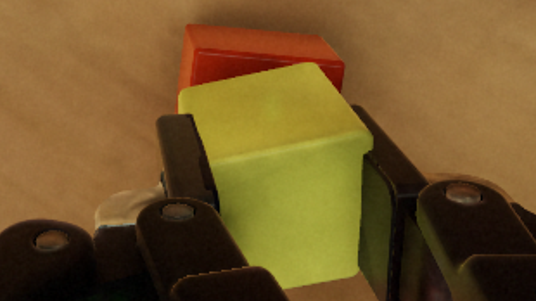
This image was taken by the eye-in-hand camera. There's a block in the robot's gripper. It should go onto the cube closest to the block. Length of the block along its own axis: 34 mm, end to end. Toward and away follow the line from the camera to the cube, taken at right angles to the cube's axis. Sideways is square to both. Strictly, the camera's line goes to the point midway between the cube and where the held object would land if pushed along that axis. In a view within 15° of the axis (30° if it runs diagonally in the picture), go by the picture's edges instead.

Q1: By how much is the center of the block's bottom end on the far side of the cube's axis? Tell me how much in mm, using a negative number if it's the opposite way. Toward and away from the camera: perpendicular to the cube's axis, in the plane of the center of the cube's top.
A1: -3
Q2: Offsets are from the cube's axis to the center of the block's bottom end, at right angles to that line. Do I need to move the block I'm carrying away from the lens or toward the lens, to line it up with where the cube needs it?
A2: I need to move it away from the lens.
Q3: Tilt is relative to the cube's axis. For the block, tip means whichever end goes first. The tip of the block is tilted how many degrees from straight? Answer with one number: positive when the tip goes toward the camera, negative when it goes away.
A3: +8°
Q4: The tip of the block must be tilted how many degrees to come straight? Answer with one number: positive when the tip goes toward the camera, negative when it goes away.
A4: -8°
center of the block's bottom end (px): [246, 136]
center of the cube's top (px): [260, 127]
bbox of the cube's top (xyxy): [177, 48, 347, 203]
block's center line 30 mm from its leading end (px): [279, 209]
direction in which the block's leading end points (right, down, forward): [0.00, -0.35, 0.94]
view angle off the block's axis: 28°
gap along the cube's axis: 10 mm
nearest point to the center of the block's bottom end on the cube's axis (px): [267, 141]
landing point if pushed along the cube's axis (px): [240, 122]
